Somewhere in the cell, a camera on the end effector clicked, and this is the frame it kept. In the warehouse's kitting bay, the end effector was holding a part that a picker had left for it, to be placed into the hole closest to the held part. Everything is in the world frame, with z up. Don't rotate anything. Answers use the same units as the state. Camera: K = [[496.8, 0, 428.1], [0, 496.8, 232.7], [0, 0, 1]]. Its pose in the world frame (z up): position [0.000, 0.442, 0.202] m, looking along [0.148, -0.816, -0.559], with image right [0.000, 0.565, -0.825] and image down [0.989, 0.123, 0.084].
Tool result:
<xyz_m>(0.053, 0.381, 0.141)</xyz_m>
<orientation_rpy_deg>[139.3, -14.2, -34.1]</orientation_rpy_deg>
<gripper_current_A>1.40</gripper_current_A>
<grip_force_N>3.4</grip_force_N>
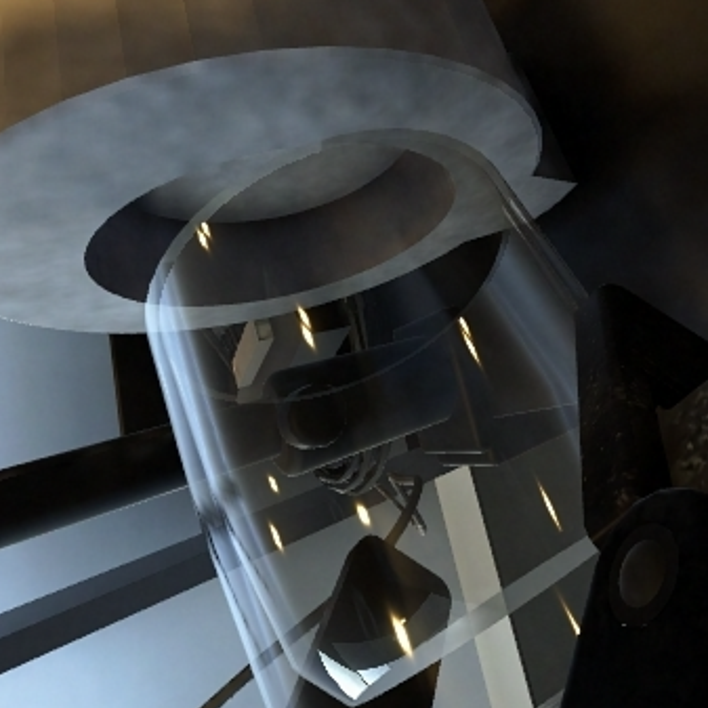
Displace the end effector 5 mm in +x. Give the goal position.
(0.058, 0.381, 0.141)
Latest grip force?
3.4 N
